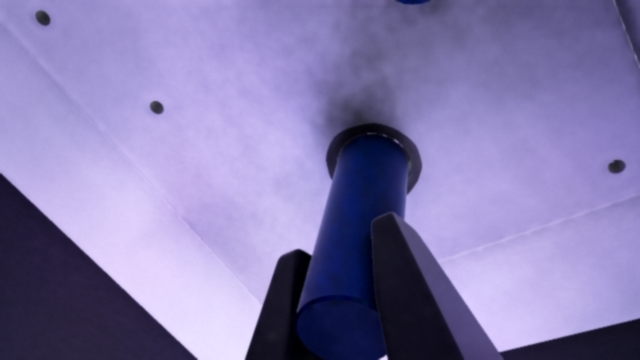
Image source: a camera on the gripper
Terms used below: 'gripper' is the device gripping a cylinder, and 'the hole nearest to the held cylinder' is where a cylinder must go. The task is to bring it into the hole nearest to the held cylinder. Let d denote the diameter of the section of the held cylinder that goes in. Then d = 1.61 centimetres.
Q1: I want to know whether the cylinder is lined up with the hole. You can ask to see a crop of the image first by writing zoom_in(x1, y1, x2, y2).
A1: zoom_in(230, 70, 520, 360)
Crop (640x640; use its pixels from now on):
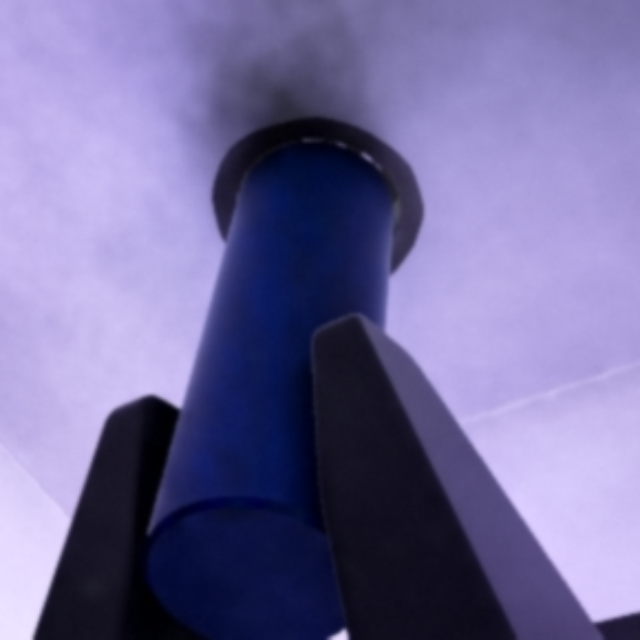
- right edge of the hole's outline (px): (399, 225)
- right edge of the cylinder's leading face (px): (392, 218)
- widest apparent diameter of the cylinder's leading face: 155 px
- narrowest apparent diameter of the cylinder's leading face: 129 px

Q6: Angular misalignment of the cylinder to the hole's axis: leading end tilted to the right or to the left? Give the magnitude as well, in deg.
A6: 1° left
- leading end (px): (315, 205)
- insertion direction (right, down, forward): [0.18, -0.57, 0.80]
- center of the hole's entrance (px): (317, 211)
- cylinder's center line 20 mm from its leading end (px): (296, 324)
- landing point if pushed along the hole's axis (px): (316, 205)
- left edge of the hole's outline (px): (236, 196)

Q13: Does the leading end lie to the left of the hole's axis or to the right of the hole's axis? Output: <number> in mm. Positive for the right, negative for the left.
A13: -0.3
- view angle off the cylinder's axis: 33°
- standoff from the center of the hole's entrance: 0.2 mm
